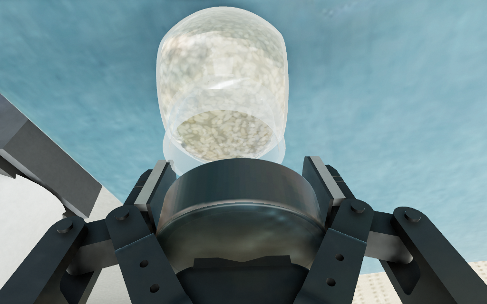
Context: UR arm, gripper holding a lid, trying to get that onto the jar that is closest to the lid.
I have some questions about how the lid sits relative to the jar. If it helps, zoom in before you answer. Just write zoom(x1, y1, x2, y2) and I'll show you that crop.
zoom(80, 20, 330, 270)
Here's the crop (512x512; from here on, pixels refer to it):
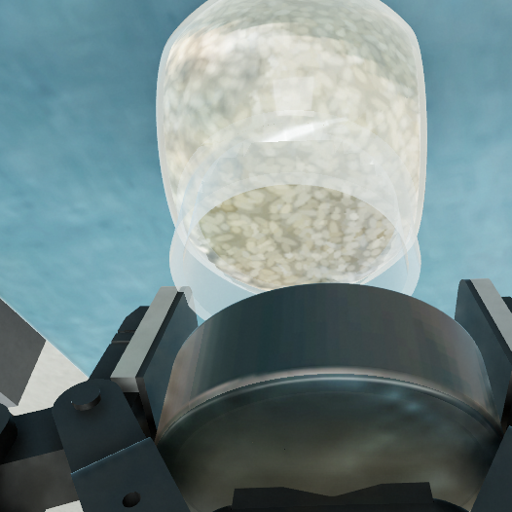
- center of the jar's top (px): (296, 275)
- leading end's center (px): (329, 393)
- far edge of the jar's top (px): (299, 349)
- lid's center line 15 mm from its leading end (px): (330, 458)
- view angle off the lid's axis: 55 degrees
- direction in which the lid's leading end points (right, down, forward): [-0.02, -0.66, 0.75]
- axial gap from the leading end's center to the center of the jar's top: 29 mm
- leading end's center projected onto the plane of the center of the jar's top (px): (326, 291)
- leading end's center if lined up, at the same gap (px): (294, 378)
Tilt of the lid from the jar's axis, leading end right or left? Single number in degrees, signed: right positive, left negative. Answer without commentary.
+1
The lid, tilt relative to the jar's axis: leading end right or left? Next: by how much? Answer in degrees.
right, 1 degree
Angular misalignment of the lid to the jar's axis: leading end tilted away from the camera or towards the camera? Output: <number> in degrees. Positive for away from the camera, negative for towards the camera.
+4
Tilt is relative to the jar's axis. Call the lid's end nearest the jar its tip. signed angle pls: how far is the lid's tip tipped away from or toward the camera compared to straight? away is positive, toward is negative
+4°
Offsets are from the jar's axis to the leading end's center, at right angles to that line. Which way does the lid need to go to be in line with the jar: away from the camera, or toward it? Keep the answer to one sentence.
It needs to go toward the camera.
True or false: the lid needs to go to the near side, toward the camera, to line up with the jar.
True
